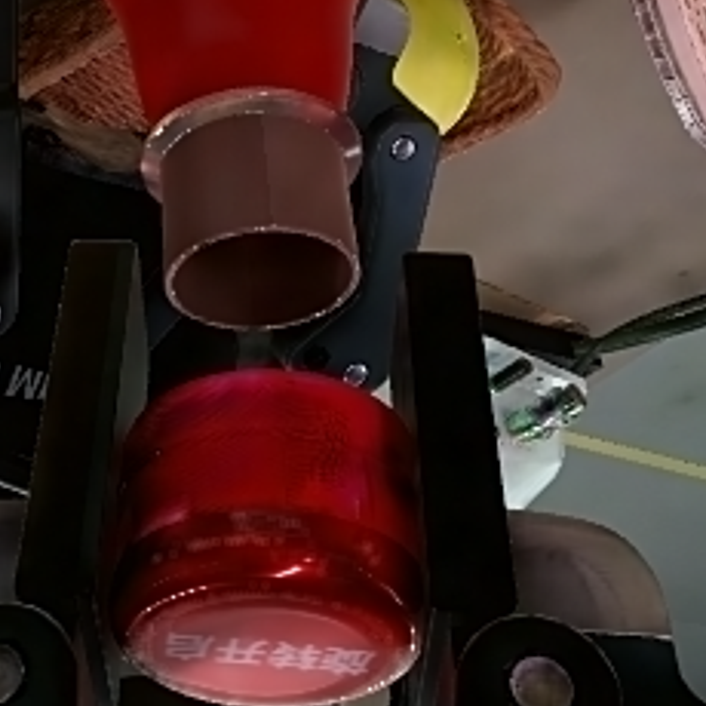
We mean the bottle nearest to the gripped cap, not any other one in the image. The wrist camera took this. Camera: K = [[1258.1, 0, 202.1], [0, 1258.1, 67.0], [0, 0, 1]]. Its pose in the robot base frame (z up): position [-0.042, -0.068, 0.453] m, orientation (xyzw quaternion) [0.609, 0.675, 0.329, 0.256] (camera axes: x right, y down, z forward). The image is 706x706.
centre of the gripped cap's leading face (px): x=269, y=452
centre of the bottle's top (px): x=262, y=282
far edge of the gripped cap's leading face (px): x=274, y=526
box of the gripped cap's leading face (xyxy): [123, 367, 415, 526]
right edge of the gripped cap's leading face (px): x=416, y=450
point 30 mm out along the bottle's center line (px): x=287, y=531
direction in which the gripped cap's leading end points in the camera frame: [0.04, -0.66, 0.75]
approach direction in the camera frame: [-0.05, -0.76, 0.65]
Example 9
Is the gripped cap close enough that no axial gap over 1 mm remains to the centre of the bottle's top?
no
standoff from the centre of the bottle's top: 27.8 mm
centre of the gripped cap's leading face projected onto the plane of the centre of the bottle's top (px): x=246, y=213
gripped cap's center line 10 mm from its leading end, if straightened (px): x=278, y=557
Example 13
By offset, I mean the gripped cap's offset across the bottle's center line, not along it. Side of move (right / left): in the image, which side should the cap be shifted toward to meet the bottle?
Right
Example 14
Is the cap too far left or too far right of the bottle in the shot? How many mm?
Left, 1.1 mm
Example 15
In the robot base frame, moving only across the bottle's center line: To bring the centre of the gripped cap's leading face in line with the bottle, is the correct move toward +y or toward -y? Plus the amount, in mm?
4.2 mm +y
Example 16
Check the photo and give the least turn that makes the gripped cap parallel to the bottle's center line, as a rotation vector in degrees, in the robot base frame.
[-6, 7, 0]
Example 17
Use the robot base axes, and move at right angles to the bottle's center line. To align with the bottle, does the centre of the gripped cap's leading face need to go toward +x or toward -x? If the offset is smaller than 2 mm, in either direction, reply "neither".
+x
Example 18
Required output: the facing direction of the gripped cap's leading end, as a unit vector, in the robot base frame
[0.12, 0.11, -0.99]
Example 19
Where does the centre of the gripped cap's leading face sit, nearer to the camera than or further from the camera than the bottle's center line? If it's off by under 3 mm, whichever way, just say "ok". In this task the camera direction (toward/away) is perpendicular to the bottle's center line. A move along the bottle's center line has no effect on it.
nearer
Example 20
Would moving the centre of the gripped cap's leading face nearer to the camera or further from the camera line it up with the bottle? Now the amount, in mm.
15.0 mm further
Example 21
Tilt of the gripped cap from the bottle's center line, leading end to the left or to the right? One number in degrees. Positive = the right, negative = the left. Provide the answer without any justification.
5
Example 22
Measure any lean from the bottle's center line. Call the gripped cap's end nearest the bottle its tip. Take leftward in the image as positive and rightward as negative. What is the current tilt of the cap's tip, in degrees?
-5°
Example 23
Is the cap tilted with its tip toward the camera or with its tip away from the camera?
It's tilted 8° with its tip away from the camera.
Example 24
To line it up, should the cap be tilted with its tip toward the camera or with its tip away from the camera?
Tilt it 8° with its tip toward the camera.
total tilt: 9 degrees
